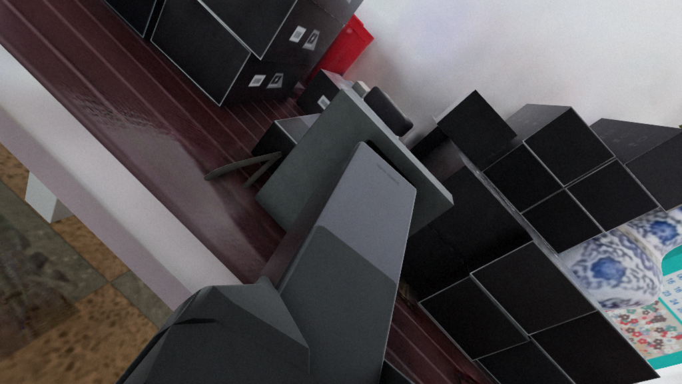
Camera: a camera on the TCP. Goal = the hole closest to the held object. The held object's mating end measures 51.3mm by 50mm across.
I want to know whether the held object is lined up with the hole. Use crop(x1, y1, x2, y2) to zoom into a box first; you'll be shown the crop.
crop(230, 80, 510, 360)
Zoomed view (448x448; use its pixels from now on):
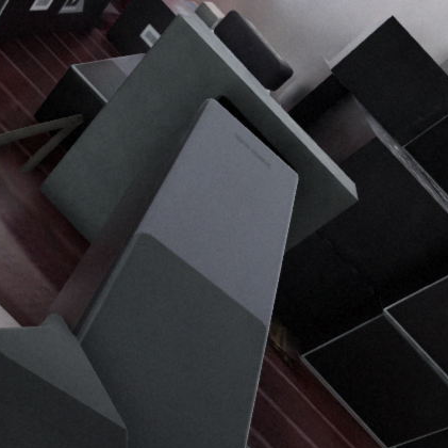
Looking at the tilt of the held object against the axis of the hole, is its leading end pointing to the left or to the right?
Right
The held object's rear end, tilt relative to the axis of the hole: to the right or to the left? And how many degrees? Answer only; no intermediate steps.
Left, 2 deg
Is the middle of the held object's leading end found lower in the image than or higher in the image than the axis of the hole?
Higher
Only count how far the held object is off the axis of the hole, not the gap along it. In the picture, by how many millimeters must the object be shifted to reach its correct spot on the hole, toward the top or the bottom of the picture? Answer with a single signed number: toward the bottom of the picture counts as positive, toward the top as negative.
+6 mm
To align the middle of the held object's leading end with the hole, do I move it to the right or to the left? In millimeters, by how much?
Left, 2 mm
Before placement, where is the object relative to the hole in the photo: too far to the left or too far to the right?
It's too far to the right.
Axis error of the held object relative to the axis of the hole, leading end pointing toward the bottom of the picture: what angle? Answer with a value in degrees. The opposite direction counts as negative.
-21
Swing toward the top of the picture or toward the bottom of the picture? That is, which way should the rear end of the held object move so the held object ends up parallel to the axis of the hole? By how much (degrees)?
Up, 21 deg
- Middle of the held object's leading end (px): (219, 165)
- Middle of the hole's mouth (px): (222, 168)
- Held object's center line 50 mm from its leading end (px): (183, 248)
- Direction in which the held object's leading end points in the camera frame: [0.33, -0.63, 0.70]
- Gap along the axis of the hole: 15 mm
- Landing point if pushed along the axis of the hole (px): (226, 156)
